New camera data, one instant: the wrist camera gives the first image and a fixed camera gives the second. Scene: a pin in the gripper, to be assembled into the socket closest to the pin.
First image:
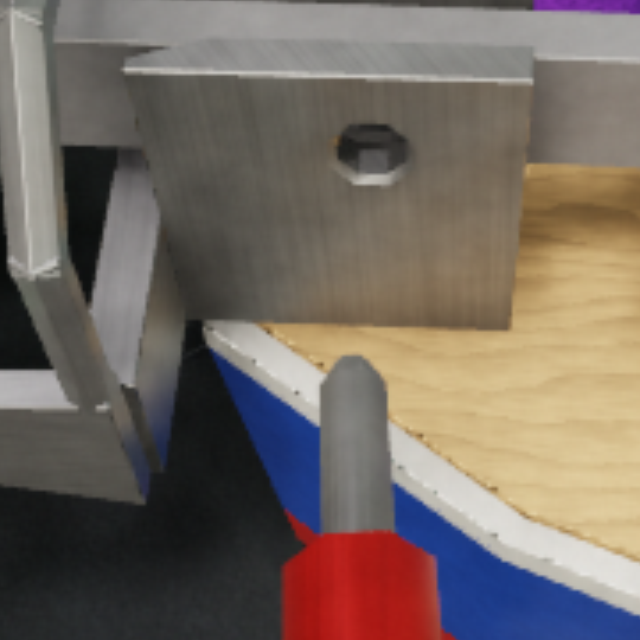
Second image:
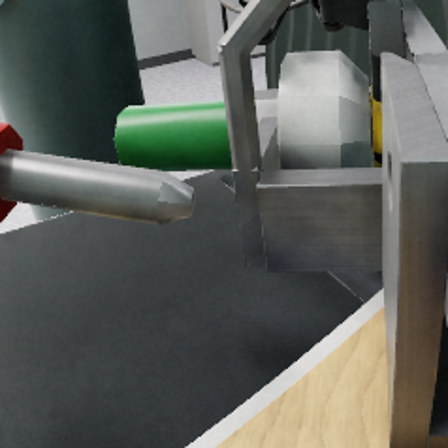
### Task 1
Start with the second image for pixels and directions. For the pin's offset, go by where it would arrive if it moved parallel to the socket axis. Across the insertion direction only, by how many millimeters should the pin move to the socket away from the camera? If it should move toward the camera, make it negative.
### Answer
-1.3 mm

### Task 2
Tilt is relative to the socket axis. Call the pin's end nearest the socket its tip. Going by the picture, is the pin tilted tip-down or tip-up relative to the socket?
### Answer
tip-down

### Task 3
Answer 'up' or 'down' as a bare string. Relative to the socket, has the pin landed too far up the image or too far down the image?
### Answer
down

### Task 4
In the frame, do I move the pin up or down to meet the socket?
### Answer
up

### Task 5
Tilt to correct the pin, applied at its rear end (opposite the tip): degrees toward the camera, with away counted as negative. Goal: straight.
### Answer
-12.2°

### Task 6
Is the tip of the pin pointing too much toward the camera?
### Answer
No
